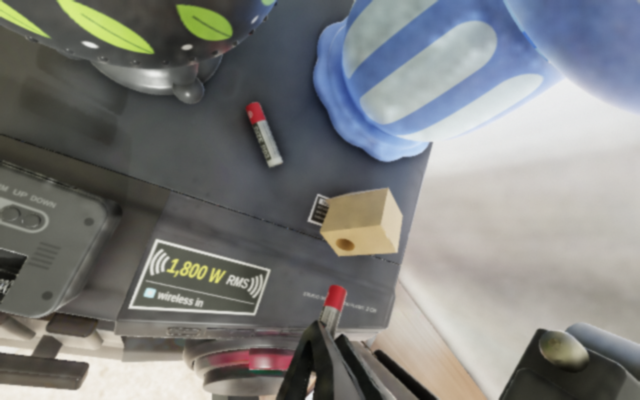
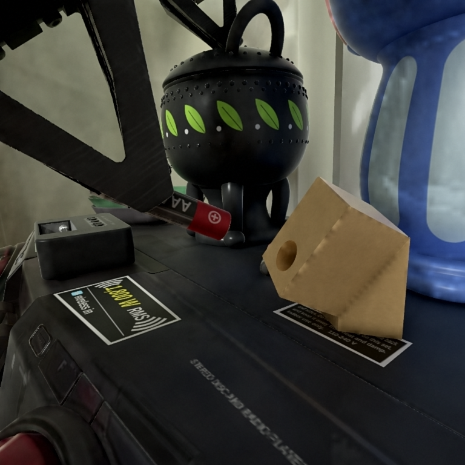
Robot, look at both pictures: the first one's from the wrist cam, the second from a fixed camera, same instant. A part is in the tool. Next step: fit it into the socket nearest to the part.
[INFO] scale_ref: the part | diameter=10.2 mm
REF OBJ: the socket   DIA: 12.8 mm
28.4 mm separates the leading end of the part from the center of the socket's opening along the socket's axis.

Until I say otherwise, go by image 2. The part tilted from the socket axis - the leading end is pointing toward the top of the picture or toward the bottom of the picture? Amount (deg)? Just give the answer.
1° up

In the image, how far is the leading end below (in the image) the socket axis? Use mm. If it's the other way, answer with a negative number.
-1.3

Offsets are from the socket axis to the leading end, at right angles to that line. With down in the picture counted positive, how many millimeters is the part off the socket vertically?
-1.3 mm

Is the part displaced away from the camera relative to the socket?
No

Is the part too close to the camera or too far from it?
Too close

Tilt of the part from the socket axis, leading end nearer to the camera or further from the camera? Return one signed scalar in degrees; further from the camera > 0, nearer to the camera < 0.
-1
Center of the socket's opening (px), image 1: (345, 244)
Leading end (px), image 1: (339, 287)
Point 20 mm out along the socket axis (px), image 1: (336, 272)
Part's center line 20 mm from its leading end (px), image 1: (328, 321)
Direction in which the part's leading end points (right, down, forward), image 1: [0.33, -0.70, 0.63]
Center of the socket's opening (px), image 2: (286, 255)
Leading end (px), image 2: (227, 227)
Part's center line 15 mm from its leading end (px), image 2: (187, 212)
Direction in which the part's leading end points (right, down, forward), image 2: [0.87, 0.33, 0.37]
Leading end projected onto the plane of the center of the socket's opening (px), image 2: (292, 254)
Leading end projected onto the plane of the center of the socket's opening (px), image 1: (350, 246)

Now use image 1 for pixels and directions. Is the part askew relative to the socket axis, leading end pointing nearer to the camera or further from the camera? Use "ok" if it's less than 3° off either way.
ok

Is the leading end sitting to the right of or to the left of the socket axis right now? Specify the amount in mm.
3.7 mm right
